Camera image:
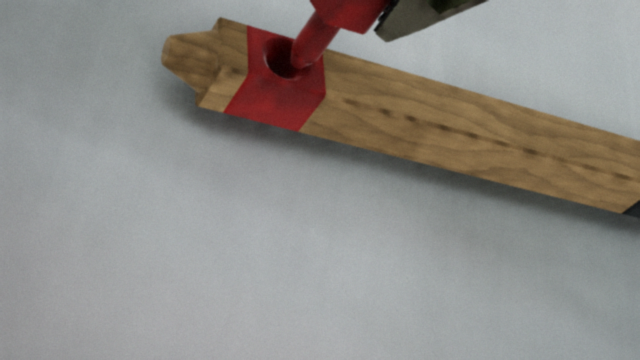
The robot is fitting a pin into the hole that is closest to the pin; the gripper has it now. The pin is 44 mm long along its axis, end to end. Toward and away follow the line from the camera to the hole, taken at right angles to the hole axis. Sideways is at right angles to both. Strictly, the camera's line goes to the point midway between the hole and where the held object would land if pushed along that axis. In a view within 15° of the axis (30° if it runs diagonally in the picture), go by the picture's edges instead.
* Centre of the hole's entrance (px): (286, 59)
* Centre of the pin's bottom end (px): (296, 64)
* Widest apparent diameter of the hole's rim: 49 px
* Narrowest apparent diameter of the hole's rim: 32 px
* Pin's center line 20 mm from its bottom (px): (335, 8)
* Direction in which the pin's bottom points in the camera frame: [-0.44, 0.52, 0.73]
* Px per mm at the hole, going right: 4.3
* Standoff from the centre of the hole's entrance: 3 mm
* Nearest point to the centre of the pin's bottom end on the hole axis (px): (291, 52)
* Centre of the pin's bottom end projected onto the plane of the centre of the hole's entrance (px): (291, 70)
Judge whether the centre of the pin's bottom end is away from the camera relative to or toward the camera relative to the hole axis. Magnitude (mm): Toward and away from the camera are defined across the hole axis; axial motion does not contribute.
Toward, 2 mm
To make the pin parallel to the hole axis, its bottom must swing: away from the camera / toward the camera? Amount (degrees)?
Toward, 1 deg
